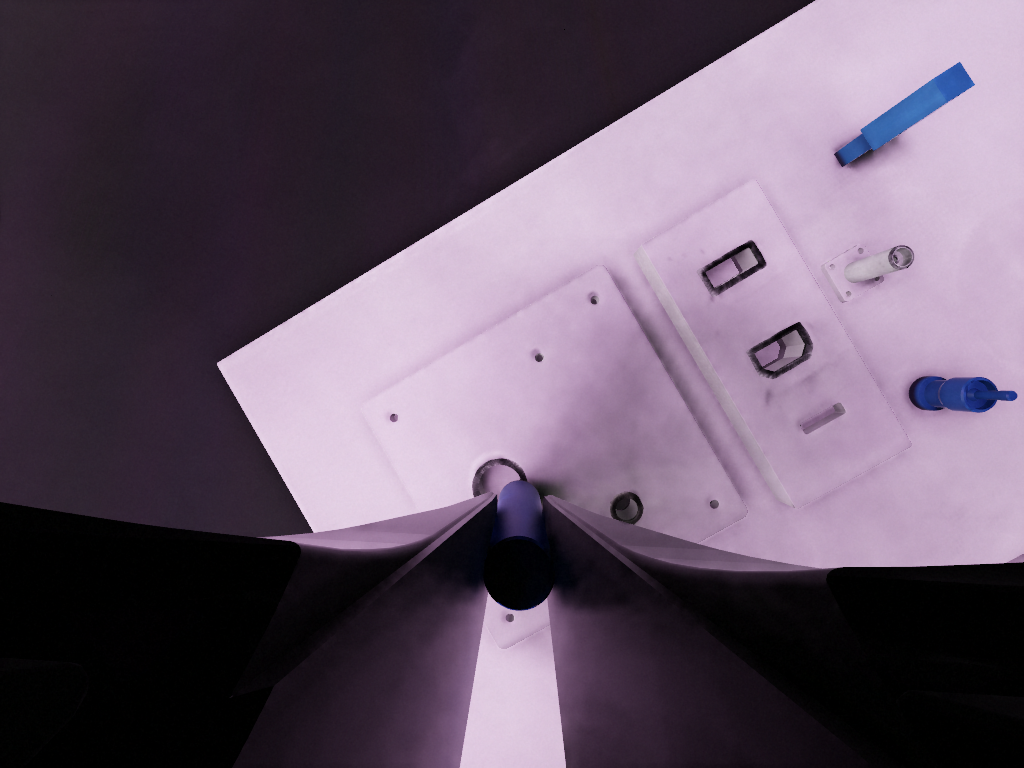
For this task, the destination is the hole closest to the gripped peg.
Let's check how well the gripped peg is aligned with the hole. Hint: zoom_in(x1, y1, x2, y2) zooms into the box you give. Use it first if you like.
zoom_in(430, 440, 610, 620)
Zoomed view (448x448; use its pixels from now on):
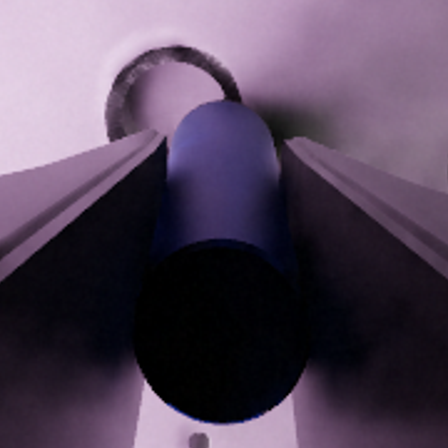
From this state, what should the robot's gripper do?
Swing the gripped peg's back end 4° to the far side, pivoting on its leading end. Move the gripped peg 8 mm left and 3 mm to the near side. Then slide it straight in.
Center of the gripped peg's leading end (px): x=222, y=151
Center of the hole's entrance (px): x=175, y=116
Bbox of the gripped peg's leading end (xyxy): [171, 99, 274, 204]
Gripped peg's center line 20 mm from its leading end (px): x=222, y=203
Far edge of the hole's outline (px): x=170, y=169
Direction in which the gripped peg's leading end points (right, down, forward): [0.03, 0.06, 1.00]
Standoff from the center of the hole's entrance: 3 mm
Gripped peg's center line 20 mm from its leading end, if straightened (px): x=221, y=215
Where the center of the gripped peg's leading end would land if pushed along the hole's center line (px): x=222, y=142
